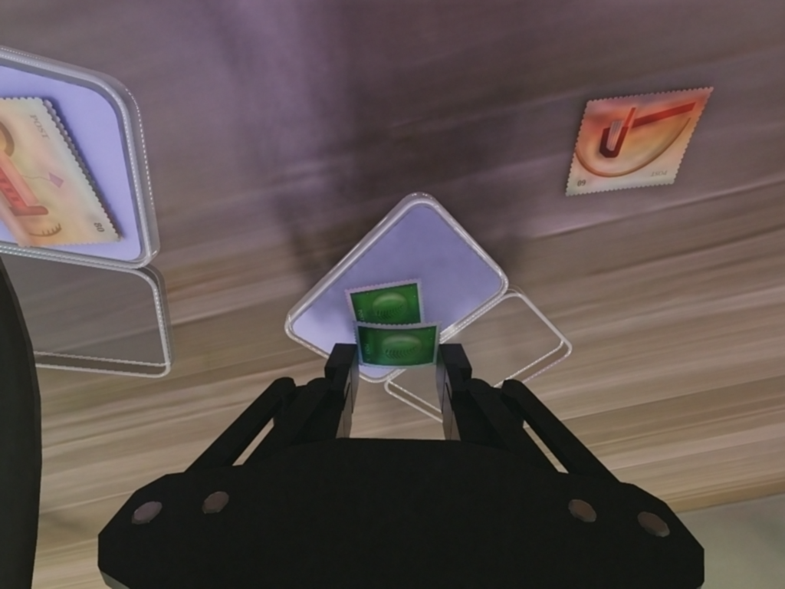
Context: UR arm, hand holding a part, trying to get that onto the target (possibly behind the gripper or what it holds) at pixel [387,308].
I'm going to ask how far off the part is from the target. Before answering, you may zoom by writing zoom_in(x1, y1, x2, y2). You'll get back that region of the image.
zoom_in(280, 250, 460, 430)
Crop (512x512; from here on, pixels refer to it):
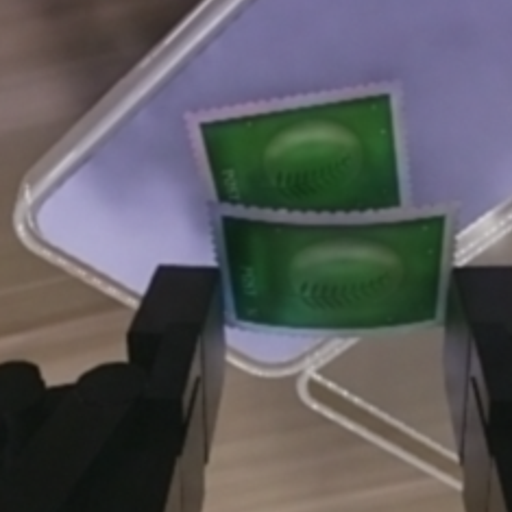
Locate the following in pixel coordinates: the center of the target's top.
(305, 166)
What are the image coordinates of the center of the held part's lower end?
(334, 265)
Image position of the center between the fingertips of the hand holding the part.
(334, 315)
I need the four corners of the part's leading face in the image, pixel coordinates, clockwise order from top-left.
(205, 198), (461, 196), (447, 324), (225, 325)
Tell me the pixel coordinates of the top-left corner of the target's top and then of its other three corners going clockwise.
(182, 111), (403, 78), (414, 215), (217, 245)
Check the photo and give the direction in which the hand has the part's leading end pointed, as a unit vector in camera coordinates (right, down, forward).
[0.01, -0.68, 0.74]
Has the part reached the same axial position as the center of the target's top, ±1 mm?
No
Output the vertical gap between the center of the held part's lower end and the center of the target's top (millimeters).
20.3 mm
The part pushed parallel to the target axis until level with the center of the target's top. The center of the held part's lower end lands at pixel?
(320, 165)
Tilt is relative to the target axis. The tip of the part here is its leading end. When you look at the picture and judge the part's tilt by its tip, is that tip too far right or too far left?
The tip is too far right.
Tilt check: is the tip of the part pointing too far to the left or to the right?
right
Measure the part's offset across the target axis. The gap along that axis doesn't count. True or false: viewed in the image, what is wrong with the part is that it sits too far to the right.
True
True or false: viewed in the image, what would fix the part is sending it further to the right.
False
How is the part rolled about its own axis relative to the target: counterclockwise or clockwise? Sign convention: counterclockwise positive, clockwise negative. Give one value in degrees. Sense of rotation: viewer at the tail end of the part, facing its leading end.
-5
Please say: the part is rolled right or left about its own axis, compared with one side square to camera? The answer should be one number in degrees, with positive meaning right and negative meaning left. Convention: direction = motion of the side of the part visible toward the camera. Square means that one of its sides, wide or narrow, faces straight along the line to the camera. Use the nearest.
-1
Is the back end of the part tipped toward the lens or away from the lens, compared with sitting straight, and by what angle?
Away from the lens, 6°
